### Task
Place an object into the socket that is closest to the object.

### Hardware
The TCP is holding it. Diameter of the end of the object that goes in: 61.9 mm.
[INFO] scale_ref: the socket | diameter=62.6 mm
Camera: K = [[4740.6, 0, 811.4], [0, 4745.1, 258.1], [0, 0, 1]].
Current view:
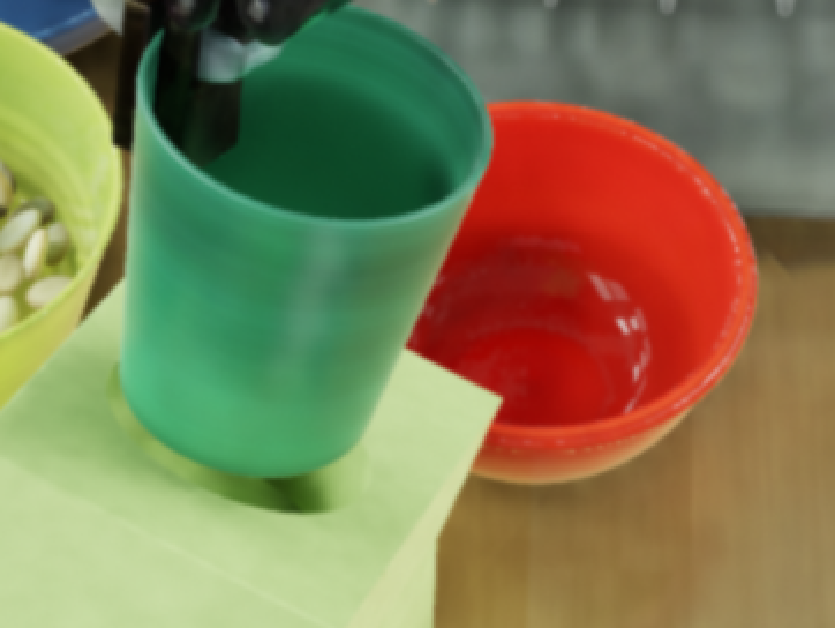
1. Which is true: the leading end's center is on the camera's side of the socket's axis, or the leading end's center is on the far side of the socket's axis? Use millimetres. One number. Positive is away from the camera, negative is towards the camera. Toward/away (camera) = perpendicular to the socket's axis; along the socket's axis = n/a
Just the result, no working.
-7.7
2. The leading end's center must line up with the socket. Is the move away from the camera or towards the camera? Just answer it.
away
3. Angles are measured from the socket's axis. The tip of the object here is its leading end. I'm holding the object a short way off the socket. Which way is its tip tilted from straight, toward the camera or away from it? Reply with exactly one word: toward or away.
away
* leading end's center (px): (244, 393)
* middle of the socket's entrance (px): (239, 428)
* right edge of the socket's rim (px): (369, 484)
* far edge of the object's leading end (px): (274, 316)
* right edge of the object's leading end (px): (364, 433)
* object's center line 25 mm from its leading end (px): (265, 309)
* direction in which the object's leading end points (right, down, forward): [-0.26, 0.75, 0.62]
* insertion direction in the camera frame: [-0.41, 0.82, 0.40]
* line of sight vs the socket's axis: 61°
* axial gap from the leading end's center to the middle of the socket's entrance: 12.6 mm
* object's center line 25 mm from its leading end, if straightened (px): (285, 300)
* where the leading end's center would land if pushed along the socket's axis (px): (224, 440)
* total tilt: 15°
